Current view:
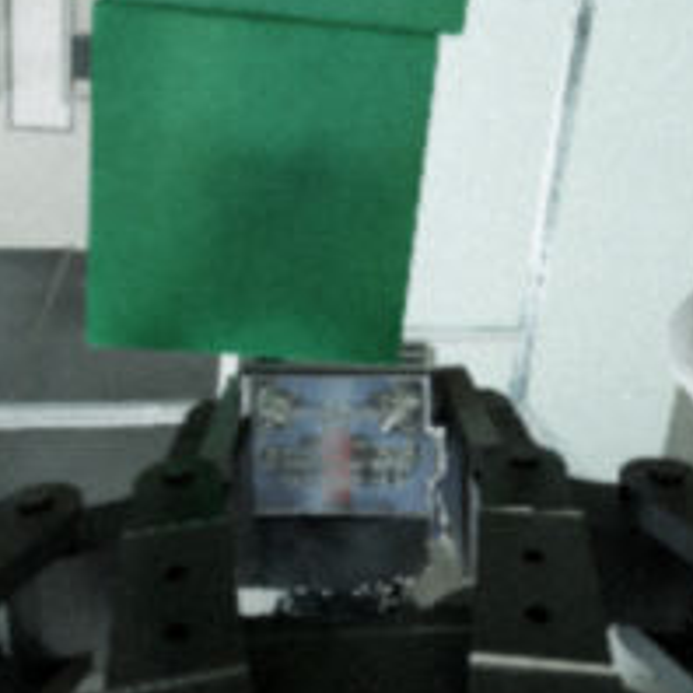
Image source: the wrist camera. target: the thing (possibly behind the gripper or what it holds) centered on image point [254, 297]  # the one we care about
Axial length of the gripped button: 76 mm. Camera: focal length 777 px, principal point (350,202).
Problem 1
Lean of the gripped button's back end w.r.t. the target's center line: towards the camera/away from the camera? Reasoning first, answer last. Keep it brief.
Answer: Leading end at (342,354)
30 mm back along its center line: (346,516)
If it were straight, that would be at (327,496)
The difference has a component of 24.0 px towards the camera
At about 3.33 px/mm, that's 24.0 / 3.33 = 7.2 mm
Its back end leans asin(7.2 / 30) = 14° that way, so its leading end points away from the camera
Final answer: towards
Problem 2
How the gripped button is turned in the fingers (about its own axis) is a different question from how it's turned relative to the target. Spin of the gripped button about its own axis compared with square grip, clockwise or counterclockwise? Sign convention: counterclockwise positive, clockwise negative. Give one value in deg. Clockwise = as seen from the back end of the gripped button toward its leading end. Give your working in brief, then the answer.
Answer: Across its leading end, its midline runs from (249,354) to (438,353)
Square in the fingers, that would run from (246,356) to (437,351)
So it's rolled about 7° counterclockwise
Final answer: 7
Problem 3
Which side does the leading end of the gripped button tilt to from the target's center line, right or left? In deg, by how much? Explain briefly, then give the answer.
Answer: Leading end at (342,354)
30 mm back along its center line: (346,516)
If it were straight, that would be at (327,496)
The difference has a component of 18.1 px right
At about 5.29 px/mm, that's 18.1 / 5.29 = 3.4 mm
Its back end leans asin(3.4 / 30) = 7° that way, so its leading end points left
Final answer: 7° left
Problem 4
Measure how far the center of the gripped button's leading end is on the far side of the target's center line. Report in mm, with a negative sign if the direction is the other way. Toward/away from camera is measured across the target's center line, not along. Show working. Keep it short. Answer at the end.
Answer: Leading end at (342,354), target at (254,297)
Gap along the axis ≈ 9.2 mm
Pushed straight on, it lands at (347,307)
Its miss has a component of 1.8 px towards the camera
Scale that way ≈ 2.08 px/mm
Offset = 1.8 / 2.08 = 0.9 mm
Final answer: -0.9
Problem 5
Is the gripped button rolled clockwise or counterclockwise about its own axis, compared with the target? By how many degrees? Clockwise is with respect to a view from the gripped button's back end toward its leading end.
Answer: 10° counterclockwise
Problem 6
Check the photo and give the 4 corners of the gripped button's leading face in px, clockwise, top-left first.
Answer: (230,370), (264,340), (438,340), (438,370)
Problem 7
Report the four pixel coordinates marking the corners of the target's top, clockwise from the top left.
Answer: (147,245), (372,262), (400,368), (82,348)
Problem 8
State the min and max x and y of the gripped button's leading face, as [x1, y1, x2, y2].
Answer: [230, 340, 438, 370]
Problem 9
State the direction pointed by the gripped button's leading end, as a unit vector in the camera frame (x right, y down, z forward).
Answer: [-0.02, -1.00, -0.01]
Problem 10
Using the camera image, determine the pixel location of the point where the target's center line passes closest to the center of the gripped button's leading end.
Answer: (250,344)
